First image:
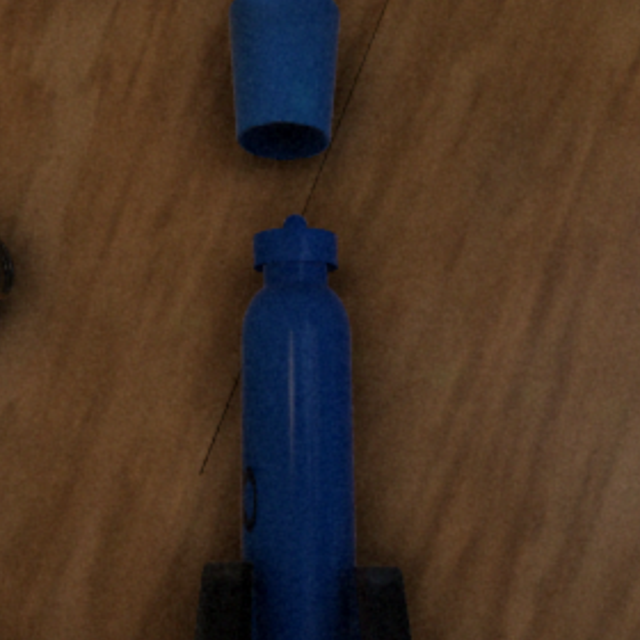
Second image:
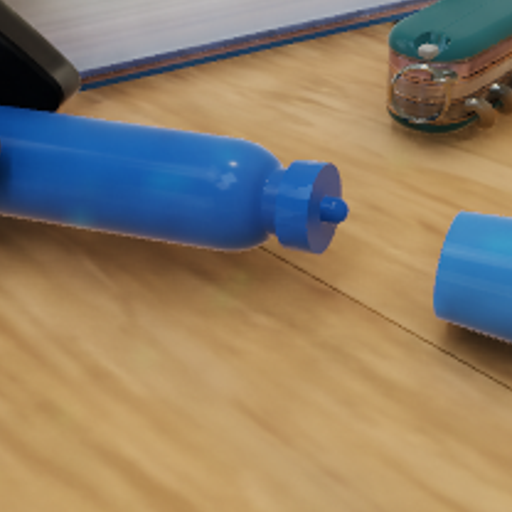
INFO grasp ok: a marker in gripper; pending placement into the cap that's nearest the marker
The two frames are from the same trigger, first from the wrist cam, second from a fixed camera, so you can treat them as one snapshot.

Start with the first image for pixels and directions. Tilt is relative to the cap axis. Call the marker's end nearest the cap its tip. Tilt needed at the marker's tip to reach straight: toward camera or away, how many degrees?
Away, 4°

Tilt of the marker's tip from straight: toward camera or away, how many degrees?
Toward, 4°

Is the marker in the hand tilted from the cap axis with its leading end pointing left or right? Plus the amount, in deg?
Left, 1°

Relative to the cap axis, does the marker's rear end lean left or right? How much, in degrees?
Right, 1°

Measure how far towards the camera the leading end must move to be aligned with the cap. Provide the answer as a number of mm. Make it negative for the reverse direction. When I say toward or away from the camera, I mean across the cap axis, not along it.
-6.7
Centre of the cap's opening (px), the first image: [283, 142]
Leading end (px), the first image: [295, 214]
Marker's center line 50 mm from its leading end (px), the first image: [298, 540]
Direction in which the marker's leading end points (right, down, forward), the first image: [-0.01, -1.00, -0.01]
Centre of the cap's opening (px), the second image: [449, 264]
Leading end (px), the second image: [348, 212]
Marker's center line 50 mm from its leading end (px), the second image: [55, 168]
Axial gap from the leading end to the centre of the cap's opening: 14.1 mm
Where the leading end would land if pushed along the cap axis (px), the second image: [447, 234]
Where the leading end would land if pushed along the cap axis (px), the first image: [295, 124]
